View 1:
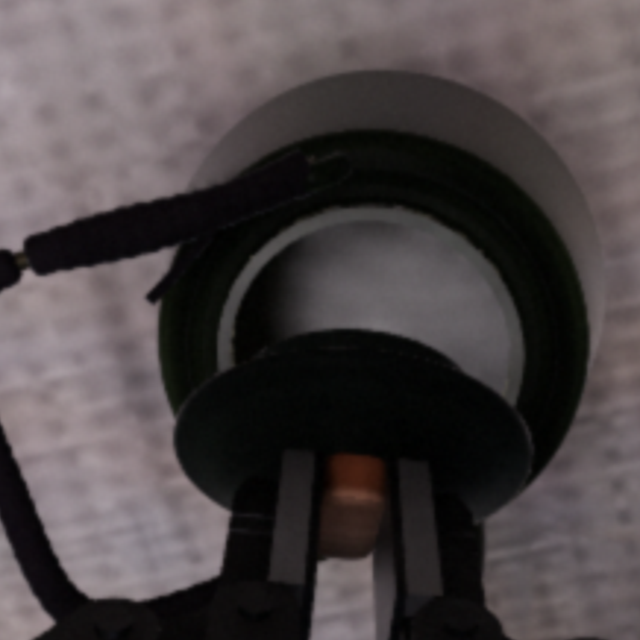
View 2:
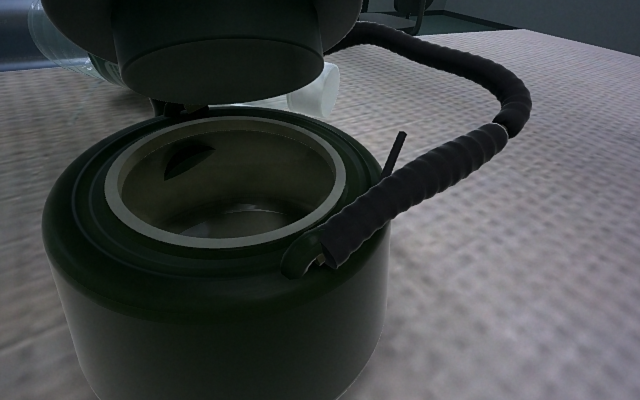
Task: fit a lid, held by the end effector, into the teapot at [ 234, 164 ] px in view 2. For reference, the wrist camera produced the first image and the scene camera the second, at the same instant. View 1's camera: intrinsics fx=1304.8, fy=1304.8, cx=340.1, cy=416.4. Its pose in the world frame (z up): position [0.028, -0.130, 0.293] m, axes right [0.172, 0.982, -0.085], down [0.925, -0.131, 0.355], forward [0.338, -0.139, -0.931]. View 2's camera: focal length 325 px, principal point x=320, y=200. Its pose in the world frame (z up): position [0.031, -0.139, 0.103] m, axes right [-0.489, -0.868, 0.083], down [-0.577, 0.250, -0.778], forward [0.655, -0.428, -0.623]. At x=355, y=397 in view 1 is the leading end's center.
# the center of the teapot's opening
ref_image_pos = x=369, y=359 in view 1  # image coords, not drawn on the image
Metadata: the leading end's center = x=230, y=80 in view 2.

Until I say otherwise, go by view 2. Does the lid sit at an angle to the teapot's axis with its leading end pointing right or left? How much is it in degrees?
4° right
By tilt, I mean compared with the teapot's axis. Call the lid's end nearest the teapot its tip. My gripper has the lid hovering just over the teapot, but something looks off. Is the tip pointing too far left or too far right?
Too far right.
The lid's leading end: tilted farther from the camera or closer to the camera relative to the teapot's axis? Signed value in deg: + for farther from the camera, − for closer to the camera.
-37
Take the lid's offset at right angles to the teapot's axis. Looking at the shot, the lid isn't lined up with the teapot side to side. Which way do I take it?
Left
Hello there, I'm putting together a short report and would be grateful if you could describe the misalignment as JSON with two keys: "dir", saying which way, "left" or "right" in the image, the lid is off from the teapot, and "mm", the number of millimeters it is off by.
{"dir": "right", "mm": 1.0}
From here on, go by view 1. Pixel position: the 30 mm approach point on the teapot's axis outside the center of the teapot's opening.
x=357, y=415
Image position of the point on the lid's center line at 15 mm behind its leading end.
x=351, y=471
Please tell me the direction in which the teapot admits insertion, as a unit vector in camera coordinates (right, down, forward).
[0.08, -0.36, 0.93]
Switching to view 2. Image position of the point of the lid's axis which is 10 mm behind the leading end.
x=223, y=34
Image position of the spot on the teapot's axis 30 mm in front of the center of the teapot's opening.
x=222, y=39
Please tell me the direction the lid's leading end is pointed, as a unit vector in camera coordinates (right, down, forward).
[0.14, 0.99, 0.07]
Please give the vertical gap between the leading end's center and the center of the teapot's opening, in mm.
21.8
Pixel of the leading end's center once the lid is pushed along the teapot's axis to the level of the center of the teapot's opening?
x=238, y=163
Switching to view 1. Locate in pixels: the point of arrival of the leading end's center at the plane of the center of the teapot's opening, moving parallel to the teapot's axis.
x=364, y=359
